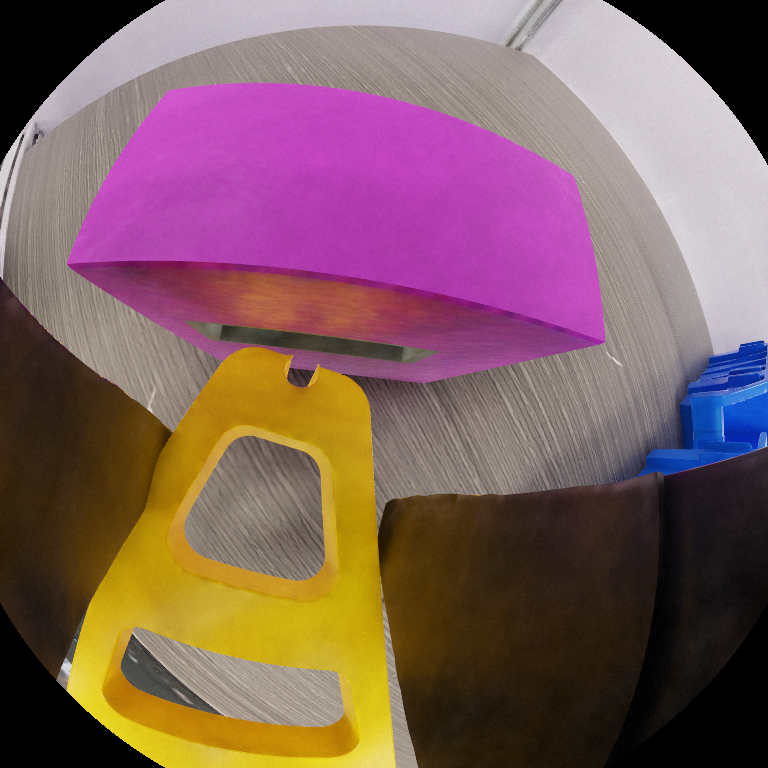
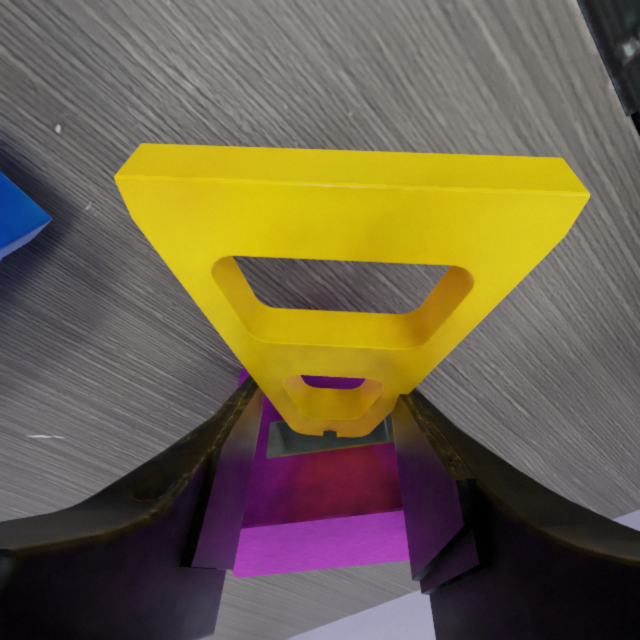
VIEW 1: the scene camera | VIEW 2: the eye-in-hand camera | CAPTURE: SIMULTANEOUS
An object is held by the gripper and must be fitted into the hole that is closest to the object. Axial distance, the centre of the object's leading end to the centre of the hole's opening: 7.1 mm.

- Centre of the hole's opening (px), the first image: (310, 343)
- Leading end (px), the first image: (301, 370)
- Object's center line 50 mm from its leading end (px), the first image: (249, 570)
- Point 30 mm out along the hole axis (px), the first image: (299, 461)
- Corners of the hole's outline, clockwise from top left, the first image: (197, 322), (425, 350), (402, 361), (219, 340)
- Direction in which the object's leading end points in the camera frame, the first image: [0.19, -0.90, 0.39]
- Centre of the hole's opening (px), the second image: (329, 431)
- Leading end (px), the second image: (330, 421)
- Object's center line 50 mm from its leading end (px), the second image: (334, 362)
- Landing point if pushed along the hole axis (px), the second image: (332, 431)
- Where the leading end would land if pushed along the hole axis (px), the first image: (305, 342)

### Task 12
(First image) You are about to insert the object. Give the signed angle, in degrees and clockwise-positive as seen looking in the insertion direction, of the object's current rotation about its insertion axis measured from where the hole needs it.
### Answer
+5.9°

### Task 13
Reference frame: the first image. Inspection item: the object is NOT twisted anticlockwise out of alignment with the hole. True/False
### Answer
True

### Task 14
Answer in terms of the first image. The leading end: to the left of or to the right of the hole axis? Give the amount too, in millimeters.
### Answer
Left, 1.5 mm

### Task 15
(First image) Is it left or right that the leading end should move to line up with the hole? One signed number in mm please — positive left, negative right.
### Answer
-1.5

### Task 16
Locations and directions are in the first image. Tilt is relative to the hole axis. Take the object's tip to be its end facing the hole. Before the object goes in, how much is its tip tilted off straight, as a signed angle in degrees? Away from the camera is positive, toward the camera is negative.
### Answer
+15.4°

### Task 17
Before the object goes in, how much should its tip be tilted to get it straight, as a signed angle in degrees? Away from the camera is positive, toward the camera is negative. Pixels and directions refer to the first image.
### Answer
-15.4°

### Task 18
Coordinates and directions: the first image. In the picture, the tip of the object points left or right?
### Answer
right
